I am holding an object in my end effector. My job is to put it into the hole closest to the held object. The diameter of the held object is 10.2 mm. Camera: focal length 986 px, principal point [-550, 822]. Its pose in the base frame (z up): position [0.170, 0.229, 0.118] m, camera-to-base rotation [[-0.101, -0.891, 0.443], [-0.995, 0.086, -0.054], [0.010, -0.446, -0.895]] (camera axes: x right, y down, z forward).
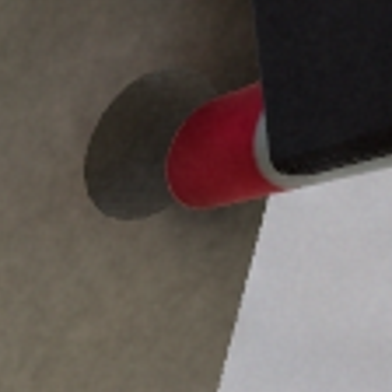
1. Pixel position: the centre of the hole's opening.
[151, 145]

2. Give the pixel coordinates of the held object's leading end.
[205, 156]

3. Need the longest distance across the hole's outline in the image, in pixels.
171

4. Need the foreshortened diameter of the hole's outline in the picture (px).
114

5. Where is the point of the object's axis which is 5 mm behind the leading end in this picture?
[238, 146]

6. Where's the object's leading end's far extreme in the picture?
[252, 154]

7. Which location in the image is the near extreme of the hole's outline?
[86, 149]

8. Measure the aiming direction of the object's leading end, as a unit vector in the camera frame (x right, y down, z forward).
[0.01, -0.41, 0.91]

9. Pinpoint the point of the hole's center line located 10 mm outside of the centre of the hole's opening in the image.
[211, 142]

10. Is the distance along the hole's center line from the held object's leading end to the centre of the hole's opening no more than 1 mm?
yes

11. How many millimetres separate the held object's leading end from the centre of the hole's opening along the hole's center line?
0 mm

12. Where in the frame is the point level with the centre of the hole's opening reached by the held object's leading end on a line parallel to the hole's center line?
[203, 156]

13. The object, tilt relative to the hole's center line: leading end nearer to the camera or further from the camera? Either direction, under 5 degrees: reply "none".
none

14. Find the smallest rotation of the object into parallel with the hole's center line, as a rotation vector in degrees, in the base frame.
[0, -8, 1]

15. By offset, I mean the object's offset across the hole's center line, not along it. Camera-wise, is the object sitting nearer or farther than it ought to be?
farther

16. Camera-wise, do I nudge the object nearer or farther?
nearer

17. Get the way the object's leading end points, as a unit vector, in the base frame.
[0.77, -0.09, -0.63]

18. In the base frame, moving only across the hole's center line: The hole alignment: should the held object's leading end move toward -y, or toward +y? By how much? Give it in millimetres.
6 mm +y

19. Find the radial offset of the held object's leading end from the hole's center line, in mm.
6
